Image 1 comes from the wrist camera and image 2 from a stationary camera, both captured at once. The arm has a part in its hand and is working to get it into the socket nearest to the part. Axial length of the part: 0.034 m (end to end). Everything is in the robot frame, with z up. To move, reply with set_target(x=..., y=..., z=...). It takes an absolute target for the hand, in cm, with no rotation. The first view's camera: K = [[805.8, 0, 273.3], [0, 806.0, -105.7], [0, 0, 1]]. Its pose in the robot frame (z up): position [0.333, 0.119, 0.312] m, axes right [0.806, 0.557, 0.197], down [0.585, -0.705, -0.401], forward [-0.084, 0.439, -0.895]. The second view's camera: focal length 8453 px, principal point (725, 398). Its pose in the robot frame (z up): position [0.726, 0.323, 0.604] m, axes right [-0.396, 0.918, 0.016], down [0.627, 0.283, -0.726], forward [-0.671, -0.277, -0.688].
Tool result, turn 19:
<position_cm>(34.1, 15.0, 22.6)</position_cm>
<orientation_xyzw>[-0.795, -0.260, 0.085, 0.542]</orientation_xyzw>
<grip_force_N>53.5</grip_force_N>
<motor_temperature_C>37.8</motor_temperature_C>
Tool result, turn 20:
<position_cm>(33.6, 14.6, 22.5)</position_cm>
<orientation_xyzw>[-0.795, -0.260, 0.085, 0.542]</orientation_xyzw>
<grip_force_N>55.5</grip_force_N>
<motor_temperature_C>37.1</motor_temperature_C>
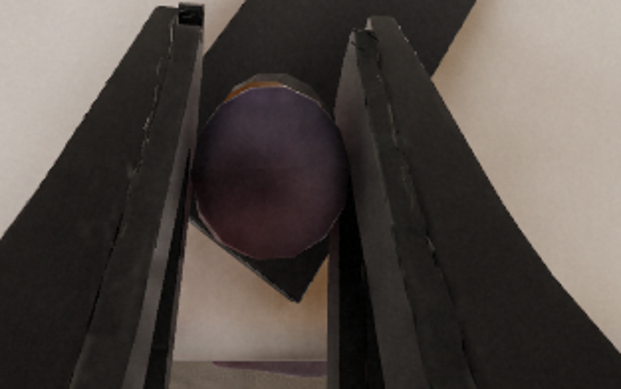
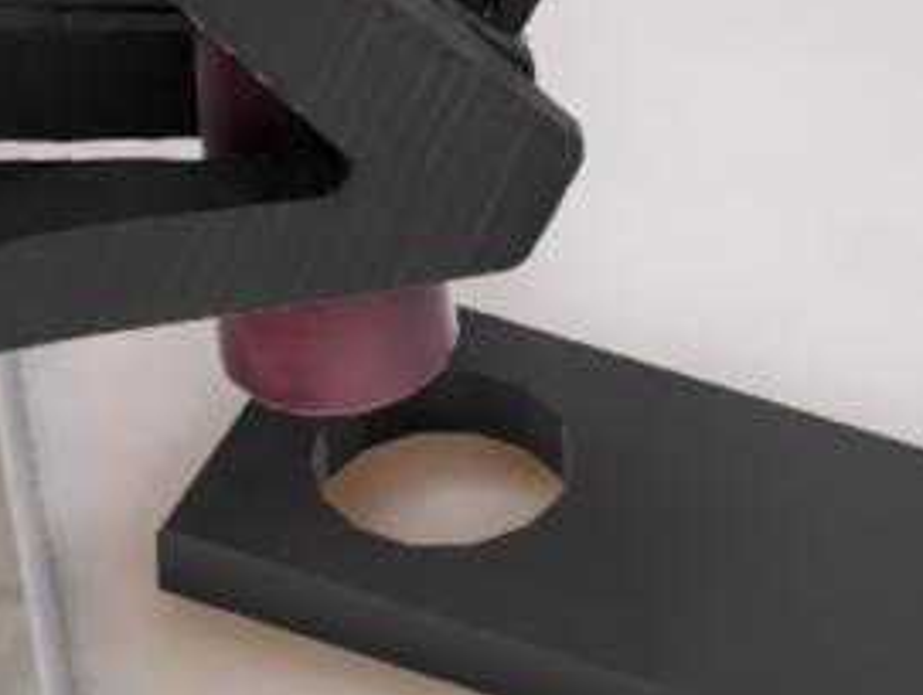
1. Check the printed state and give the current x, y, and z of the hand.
(33.6, 14.6, 22.5)

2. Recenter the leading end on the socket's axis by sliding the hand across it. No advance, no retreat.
set_target(x=33.5, y=15.4, z=22.5)

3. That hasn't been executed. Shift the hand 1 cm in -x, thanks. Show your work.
Now at (33.6, 14.6, 22.5)
Move by (-1.0, 0.0, 0.0)
x: 33.6 - 1.0 = 32.6
y: 14.6 + 0.0 = 14.6
z: 22.5 + 0.0 = 22.5
Answer: set_target(x=32.6, y=14.6, z=22.5)

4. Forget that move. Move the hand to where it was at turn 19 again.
set_target(x=34.1, y=15.0, z=22.6)
